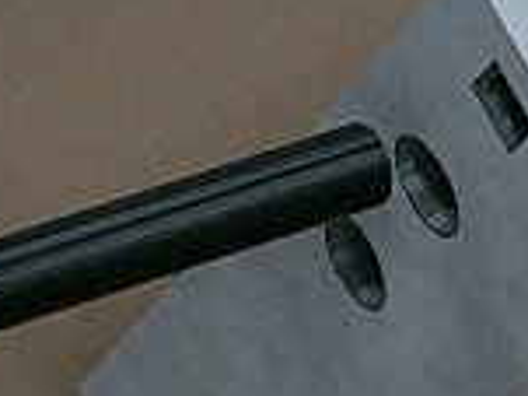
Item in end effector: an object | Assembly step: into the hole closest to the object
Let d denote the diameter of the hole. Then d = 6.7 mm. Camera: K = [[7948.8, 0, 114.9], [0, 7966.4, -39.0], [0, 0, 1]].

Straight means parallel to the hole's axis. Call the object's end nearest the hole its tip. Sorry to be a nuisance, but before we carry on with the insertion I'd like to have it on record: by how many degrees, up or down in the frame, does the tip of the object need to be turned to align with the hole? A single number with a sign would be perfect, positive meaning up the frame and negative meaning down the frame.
+7°
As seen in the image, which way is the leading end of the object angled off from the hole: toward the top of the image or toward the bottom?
bottom
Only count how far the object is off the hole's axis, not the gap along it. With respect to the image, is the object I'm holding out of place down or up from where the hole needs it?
up
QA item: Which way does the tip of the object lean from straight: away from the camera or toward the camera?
The tip leans 11° away from the camera.
